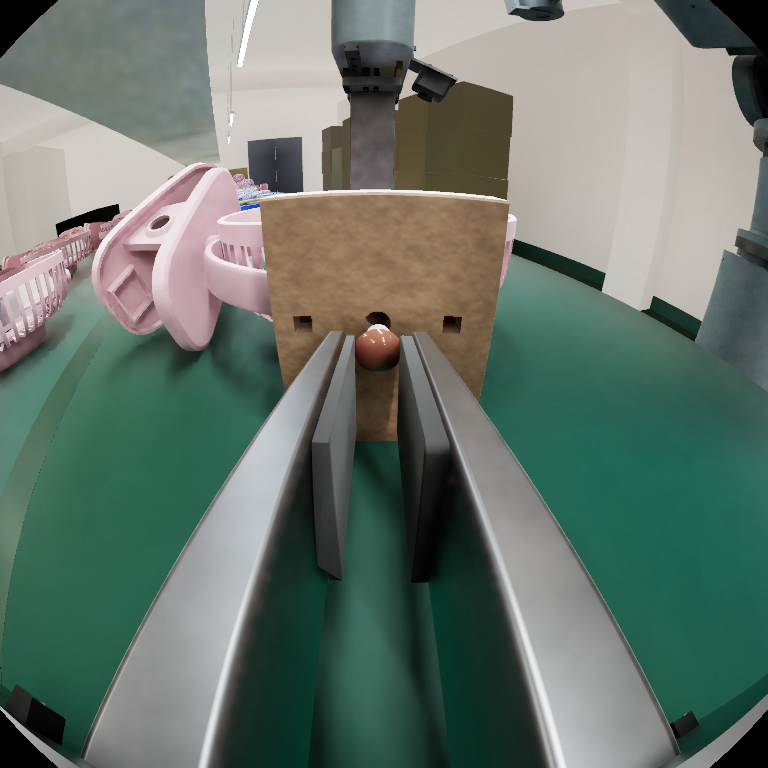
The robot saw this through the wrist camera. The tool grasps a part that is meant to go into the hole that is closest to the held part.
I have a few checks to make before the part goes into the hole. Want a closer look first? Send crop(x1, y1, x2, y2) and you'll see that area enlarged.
crop(320, 280, 420, 380)
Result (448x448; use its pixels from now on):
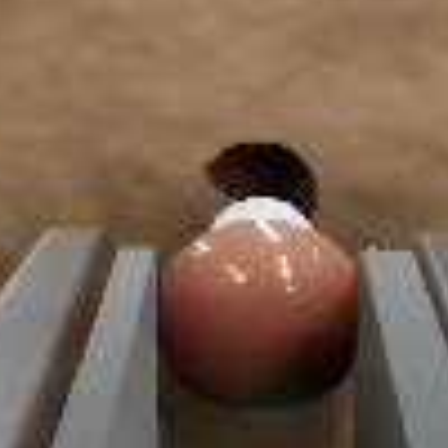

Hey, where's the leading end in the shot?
[261, 247]

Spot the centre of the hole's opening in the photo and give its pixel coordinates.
[257, 196]

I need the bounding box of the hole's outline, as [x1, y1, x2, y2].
[197, 141, 317, 249]

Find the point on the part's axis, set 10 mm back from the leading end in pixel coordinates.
[261, 325]

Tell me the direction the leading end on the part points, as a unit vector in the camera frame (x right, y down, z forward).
[-0.01, -0.57, 0.82]

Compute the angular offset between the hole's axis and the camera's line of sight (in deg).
24 deg

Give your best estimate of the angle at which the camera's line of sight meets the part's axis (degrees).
26 deg

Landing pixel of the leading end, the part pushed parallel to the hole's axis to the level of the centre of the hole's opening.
[261, 217]

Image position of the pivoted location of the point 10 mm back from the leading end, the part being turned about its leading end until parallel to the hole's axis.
[260, 325]

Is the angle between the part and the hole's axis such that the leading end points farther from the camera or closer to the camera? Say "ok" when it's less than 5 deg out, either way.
ok

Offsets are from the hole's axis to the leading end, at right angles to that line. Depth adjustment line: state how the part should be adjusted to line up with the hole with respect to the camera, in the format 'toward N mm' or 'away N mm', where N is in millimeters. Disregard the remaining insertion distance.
toward 1.5 mm

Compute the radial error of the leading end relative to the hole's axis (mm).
1.6 mm
